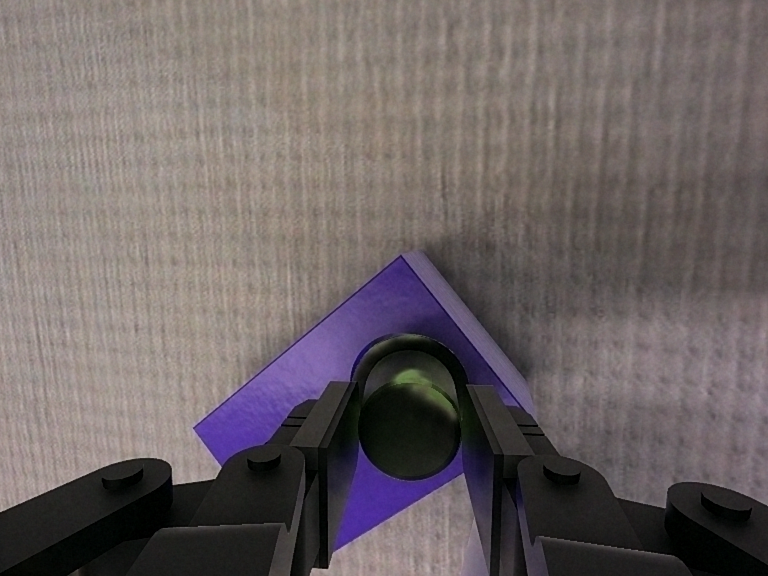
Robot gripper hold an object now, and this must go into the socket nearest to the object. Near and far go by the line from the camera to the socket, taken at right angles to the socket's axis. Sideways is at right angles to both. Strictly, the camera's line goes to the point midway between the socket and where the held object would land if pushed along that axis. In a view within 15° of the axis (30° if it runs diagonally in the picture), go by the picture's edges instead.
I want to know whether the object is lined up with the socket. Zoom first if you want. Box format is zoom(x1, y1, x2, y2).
zoom(300, 270, 580, 550)
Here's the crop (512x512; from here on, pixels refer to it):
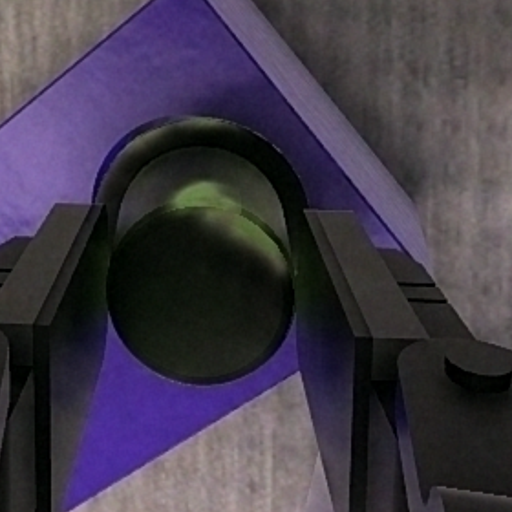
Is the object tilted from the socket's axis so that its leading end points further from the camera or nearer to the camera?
further
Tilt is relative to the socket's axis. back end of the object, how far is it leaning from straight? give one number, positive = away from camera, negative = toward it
-8°
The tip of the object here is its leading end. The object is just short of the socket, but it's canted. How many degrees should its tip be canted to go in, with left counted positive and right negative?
-8°
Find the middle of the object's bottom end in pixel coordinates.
(200, 223)
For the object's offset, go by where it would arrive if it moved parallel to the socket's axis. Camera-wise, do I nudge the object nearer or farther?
farther
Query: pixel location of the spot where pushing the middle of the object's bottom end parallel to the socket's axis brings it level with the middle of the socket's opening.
(214, 195)
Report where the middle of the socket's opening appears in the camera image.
(190, 216)
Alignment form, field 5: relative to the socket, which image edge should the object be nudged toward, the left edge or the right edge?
Left edge
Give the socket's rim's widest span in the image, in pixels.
211 px
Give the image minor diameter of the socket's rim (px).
192 px
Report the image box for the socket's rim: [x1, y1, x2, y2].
[91, 114, 295, 314]
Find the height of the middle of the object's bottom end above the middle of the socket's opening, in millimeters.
13 mm
